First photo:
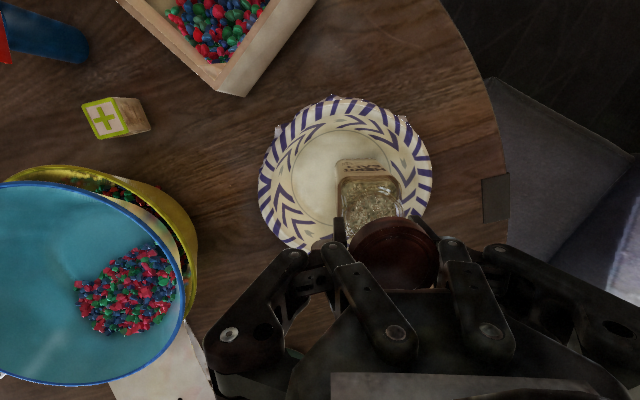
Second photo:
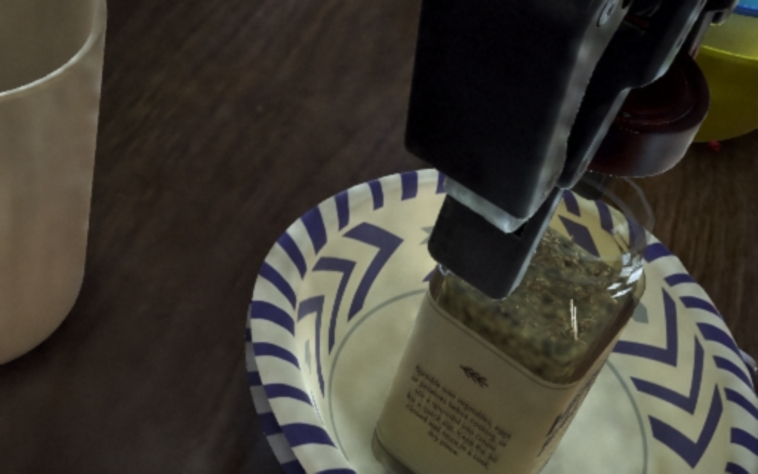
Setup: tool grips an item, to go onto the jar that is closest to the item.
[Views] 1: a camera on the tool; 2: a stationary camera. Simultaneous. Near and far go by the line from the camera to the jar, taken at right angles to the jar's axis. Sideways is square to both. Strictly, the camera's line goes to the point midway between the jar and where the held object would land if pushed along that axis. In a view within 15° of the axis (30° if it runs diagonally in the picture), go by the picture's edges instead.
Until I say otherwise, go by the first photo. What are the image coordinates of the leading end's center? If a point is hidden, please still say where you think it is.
(388, 254)
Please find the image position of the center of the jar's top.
(375, 224)
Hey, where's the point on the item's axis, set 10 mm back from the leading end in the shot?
(393, 265)
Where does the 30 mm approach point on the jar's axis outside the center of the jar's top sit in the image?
(387, 249)
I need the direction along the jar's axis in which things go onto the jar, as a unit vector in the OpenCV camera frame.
[0.02, -0.33, 0.95]
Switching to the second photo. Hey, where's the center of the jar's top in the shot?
(578, 201)
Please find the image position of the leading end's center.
(593, 108)
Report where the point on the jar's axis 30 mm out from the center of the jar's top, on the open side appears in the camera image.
(626, 102)
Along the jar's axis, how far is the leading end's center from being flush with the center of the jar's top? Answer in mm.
25 mm
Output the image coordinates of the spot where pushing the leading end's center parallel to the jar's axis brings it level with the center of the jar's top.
(553, 192)
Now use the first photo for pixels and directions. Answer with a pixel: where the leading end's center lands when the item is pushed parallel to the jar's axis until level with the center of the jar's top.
(378, 232)
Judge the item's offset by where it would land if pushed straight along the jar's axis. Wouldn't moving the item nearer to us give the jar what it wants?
Yes
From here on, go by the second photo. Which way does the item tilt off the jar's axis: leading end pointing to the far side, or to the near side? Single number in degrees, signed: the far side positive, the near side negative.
-0.3
